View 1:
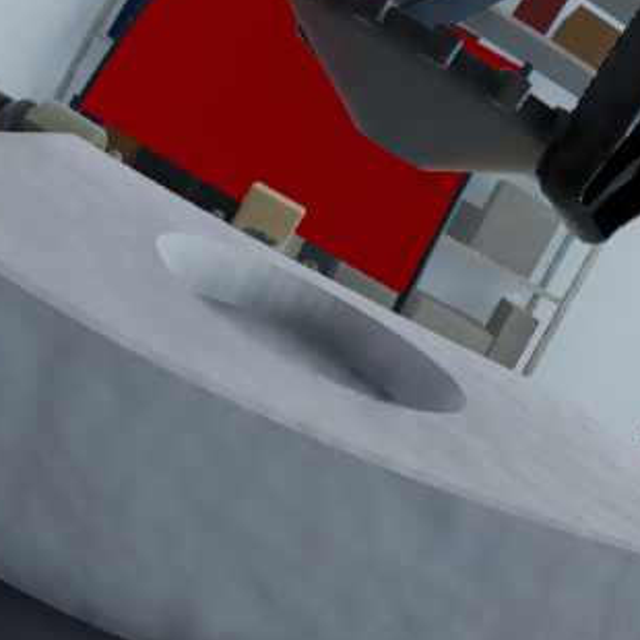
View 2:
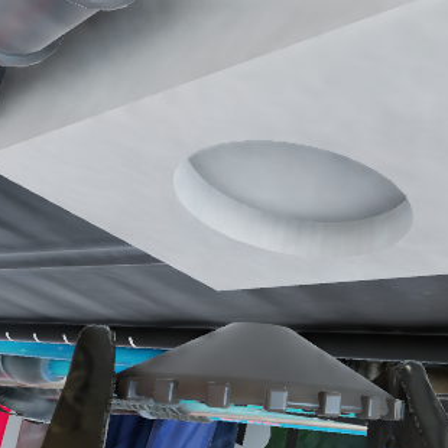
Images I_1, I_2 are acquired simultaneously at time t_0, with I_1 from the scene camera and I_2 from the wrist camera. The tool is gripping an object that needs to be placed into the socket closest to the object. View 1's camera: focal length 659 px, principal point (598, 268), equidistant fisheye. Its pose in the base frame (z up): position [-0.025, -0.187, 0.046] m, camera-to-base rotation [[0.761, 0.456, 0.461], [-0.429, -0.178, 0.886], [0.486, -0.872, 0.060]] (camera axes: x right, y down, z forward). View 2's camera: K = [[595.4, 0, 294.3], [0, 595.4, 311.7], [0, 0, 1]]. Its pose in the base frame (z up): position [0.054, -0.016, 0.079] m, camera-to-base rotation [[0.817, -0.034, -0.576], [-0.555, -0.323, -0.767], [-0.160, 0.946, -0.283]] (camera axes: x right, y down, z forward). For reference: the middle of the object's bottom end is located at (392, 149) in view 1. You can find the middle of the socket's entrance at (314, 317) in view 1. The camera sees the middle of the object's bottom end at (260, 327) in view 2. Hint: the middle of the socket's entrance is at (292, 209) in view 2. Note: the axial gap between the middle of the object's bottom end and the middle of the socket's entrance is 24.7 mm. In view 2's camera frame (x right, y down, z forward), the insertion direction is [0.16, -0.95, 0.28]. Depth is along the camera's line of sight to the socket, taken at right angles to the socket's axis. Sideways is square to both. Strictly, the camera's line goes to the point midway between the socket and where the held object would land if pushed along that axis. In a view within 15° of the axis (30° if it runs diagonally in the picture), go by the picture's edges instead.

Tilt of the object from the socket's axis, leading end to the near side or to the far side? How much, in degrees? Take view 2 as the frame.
Near side, 7°
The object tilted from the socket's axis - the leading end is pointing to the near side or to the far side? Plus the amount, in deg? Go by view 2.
Near side, 7°
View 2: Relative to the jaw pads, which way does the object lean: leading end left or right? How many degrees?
0°
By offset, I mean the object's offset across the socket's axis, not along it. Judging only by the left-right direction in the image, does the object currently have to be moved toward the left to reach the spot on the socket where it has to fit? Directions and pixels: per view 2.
No
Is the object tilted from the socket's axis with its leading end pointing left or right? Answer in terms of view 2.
Left
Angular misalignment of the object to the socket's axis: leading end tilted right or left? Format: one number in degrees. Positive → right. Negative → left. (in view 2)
-5
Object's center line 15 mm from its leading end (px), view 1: (452, 54)
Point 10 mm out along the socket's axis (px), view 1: (348, 252)
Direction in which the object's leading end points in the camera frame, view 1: [-0.54, 0.84, 0.08]
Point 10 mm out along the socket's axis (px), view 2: (283, 256)
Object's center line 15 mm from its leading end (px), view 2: (253, 408)
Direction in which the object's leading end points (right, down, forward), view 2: [0.08, -0.98, 0.16]
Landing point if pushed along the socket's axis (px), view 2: (282, 207)
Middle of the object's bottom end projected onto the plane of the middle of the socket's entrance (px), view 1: (304, 310)
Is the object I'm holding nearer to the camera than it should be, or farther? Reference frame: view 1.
It's farther than it should be.
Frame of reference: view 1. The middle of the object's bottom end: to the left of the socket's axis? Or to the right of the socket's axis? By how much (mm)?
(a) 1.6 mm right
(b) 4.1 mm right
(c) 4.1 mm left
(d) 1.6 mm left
d
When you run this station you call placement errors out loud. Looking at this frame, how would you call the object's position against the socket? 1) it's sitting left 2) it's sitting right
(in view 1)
1
